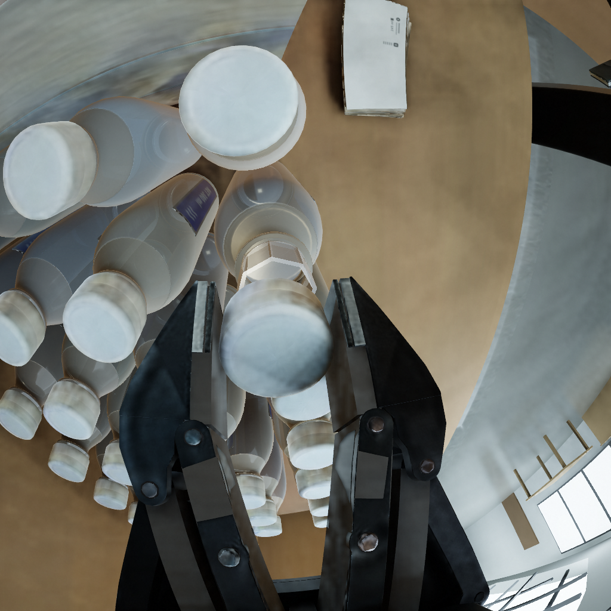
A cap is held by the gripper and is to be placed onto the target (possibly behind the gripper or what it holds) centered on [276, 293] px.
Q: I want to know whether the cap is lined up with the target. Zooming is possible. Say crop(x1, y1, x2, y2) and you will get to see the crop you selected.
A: crop(170, 180, 360, 370)
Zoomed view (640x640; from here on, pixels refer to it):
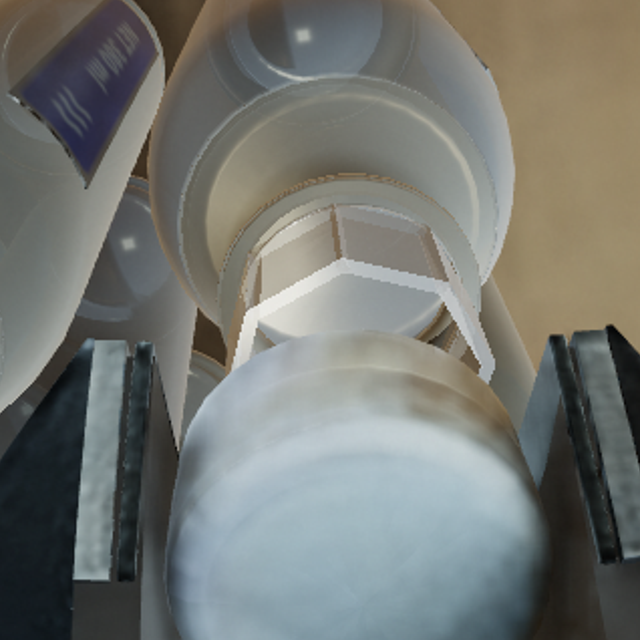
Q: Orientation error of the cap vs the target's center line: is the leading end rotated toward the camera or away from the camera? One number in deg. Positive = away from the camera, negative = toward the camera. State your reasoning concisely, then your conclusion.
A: Leading end at [350, 485]
10 mm back along its center line: [356, 546]
If it were straight, that would be at [359, 554]
The difference has a component of 8.1 px toward the camera
At about 8.89 px/mm, that's 8.1 / 8.89 = 0.9 mm
Its tail end leans asin(0.9 / 10) = 5° that way, so its leading end points away from the camera
Answer: +5
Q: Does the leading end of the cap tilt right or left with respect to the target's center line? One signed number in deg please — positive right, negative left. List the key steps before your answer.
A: Leading end at [350, 485]
10 mm back along its center line: [356, 546]
If it were straight, that would be at [359, 554]
The difference has a component of 1.5 px left
At about 11.68 px/mm, that's 1.5 / 11.68 = 0.1 mm
Its tail end leans asin(0.1 / 10) = 1° that way, so its leading end points right
Answer: +1
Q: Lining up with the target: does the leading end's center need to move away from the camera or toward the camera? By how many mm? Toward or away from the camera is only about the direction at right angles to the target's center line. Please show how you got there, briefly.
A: Leading end at [350, 485], target at [359, 383]
Gap along the axis ≈ 8.6 mm
Pushed straight on, it lands at [344, 434]
Its miss has a component of 48.3 px away from the camera
Scale that way ≈ 8.51 px/mm
Offset = 48.3 / 8.51 = 5.7 mm
Answer: Toward, 5.7 mm
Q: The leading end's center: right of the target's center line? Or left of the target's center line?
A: Left
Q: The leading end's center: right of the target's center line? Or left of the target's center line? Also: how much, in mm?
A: Left, 2.1 mm
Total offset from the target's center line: 6.1 mm
